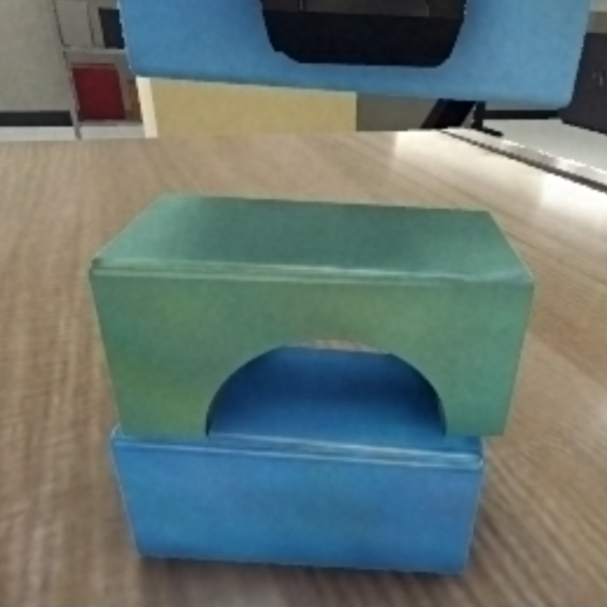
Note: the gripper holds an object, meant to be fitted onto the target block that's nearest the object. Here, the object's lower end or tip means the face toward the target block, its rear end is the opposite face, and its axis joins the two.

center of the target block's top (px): (328, 229)
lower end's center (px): (359, 82)
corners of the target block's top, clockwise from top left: (76, 262), (161, 190), (491, 208), (540, 279)
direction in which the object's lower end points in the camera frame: [-0.08, 0.88, 0.46]
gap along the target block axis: 21 mm
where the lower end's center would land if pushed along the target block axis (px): (355, 205)
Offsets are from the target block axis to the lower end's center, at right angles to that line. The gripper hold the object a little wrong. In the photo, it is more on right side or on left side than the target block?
Right side
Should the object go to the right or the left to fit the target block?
It should go to the left.
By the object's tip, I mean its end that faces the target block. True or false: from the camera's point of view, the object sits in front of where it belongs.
False
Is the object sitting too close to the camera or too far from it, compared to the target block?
Too far
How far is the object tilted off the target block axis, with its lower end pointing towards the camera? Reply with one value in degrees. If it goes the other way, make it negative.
0
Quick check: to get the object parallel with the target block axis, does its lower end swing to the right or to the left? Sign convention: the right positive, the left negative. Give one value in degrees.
0
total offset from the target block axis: 13 mm
